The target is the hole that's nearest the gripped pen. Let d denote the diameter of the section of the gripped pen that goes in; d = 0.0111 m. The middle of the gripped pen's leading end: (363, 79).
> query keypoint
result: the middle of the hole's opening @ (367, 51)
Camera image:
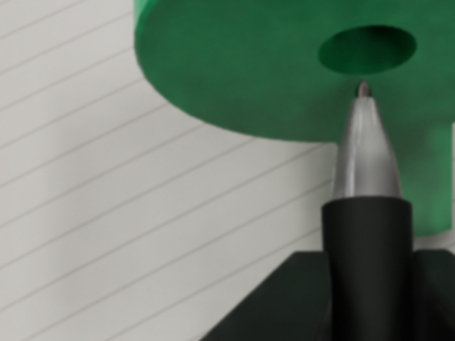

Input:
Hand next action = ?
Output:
Swing the gripped pen's back end 5° right and 5° towards the camera, pivoting on its leading end. Move the gripped pen 1.0 mm right and 5.3 mm towards the camera. Then push it straight in.
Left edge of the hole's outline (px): (317, 57)
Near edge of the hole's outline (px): (364, 25)
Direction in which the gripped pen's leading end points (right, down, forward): [-0.03, -0.95, 0.31]
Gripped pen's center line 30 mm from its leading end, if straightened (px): (391, 311)
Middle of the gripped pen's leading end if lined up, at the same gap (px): (368, 59)
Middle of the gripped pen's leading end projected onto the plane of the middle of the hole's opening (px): (362, 72)
